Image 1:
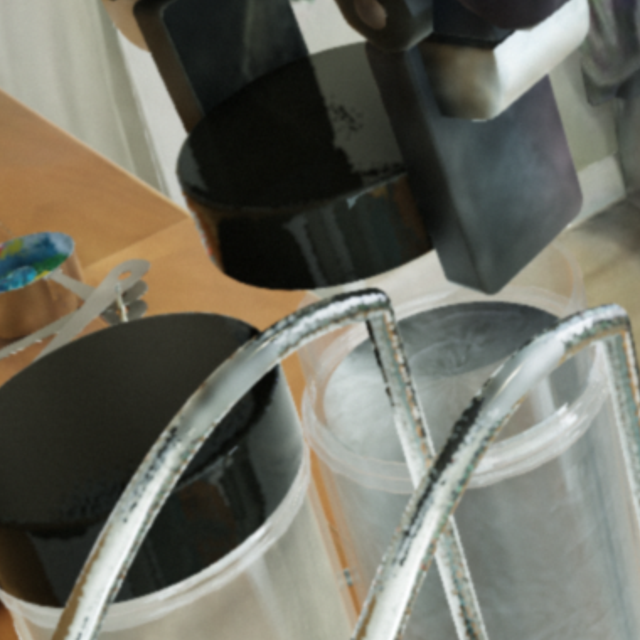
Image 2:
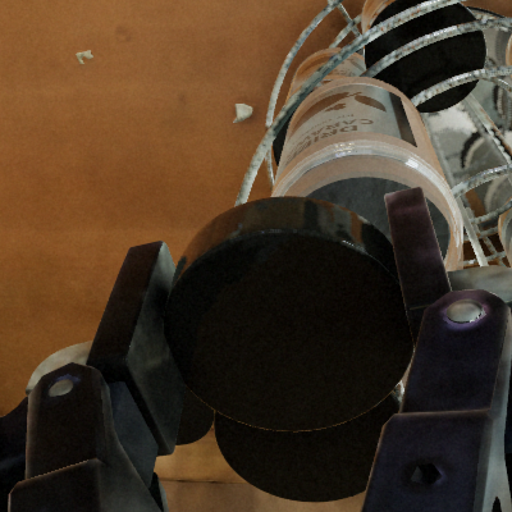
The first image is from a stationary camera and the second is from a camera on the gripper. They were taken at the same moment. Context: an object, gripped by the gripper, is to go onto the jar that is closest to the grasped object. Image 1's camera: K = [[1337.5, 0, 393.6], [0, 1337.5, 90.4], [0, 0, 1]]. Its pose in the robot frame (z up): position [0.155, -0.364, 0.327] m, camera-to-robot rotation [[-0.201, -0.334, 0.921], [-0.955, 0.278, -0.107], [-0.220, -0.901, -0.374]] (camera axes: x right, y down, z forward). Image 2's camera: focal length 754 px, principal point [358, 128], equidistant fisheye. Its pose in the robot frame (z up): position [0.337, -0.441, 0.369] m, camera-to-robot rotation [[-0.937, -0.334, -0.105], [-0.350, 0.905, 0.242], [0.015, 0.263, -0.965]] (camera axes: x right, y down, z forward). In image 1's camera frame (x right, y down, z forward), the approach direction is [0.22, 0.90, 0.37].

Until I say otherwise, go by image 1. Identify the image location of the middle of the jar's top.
[435, 297]
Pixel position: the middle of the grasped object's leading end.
[354, 191]
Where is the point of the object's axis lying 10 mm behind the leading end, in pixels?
[332, 131]
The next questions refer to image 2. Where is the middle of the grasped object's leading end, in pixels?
[290, 301]
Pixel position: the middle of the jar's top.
[364, 266]
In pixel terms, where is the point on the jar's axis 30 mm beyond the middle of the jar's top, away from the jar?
[368, 344]
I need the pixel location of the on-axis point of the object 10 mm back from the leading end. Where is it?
[289, 333]
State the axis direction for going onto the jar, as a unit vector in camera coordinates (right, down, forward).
[-0.01, -0.26, 0.96]
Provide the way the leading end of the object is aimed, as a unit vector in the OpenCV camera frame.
[-0.06, -0.36, 0.93]
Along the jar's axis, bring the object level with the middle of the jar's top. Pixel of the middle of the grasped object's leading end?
[295, 271]
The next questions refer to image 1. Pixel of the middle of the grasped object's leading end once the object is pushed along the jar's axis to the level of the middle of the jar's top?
[374, 267]
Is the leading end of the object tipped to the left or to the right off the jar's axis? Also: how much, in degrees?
right, 4°
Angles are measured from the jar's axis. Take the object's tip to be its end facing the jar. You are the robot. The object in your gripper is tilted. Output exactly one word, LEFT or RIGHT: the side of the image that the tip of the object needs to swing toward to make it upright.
LEFT
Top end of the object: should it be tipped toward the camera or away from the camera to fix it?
away
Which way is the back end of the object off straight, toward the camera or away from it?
Toward the camera, by 5°.
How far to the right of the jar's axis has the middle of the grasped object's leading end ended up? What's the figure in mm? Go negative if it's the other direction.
-7.2
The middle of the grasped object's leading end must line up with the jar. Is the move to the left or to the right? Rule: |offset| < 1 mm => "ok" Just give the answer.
right
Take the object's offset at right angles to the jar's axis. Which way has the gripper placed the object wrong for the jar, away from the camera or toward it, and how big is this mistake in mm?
Away from the camera, 12.0 mm.
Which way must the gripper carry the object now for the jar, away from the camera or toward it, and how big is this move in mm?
Toward the camera, 12.0 mm.
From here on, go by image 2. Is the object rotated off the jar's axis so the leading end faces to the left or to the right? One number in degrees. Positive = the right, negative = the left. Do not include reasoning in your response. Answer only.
-3
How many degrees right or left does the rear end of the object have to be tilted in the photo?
3° left.
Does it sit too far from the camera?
Yes.
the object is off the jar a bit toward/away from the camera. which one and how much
away, 2.1 mm
